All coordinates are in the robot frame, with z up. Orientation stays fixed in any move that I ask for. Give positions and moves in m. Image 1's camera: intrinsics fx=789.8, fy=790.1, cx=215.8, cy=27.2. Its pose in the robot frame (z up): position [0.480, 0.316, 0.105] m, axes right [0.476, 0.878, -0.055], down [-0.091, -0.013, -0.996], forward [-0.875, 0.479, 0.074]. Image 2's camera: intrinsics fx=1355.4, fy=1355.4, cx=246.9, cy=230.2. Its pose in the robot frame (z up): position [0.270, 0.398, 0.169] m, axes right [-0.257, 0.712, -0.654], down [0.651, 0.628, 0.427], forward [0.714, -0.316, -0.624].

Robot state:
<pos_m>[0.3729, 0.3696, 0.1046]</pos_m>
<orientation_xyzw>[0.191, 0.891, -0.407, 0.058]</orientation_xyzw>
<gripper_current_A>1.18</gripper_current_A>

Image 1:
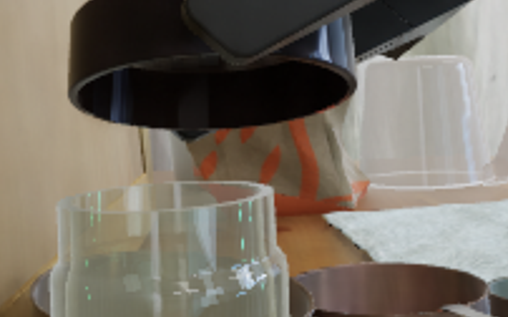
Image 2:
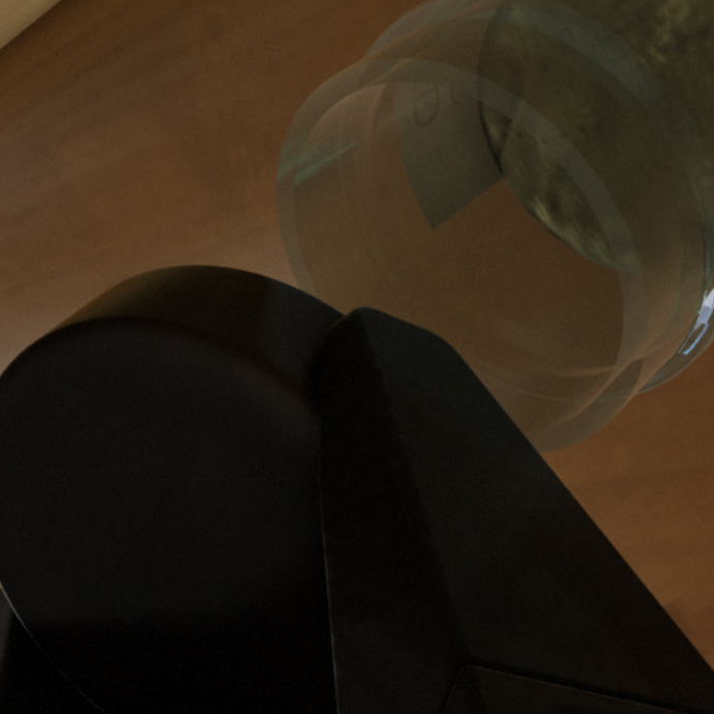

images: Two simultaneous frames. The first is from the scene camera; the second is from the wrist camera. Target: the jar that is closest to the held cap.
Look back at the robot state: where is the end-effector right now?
[0.3729, 0.3696, 0.1046]
